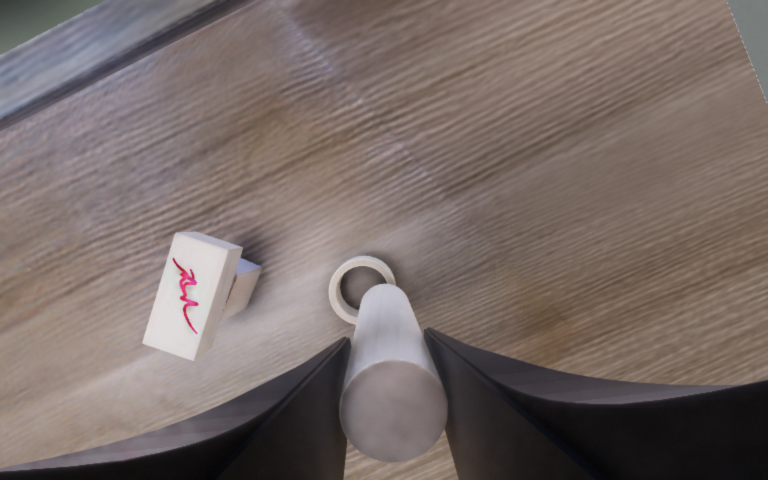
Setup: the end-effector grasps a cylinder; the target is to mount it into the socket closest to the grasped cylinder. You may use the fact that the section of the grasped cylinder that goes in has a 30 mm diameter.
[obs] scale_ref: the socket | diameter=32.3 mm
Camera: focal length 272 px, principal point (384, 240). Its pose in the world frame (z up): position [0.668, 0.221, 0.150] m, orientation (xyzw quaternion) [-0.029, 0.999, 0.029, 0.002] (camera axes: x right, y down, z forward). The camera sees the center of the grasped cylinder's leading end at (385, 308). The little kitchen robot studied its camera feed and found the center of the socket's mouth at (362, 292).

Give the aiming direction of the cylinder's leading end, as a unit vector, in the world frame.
[0.03, 0.00, -1.00]
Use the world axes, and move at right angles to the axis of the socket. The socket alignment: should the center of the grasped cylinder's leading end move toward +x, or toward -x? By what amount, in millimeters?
14.5 mm +x
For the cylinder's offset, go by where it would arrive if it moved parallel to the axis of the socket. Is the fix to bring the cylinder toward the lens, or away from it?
Toward the lens, 6.3 mm.
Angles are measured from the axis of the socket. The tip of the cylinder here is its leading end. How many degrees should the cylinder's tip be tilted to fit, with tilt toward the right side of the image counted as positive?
2°
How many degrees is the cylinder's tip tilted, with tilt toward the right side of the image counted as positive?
-2°
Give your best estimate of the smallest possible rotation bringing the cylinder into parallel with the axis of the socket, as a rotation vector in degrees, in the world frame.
[0, 2, 0]
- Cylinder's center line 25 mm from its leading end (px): (386, 323)
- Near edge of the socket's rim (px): (366, 265)
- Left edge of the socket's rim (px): (335, 288)
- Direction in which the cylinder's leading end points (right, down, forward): [-0.02, -0.06, 1.00]
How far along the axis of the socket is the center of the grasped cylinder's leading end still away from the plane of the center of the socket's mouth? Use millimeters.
Unclear when looking along the axis: roughly 0 to 9 mm. A side view would help.
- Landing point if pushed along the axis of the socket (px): (385, 306)
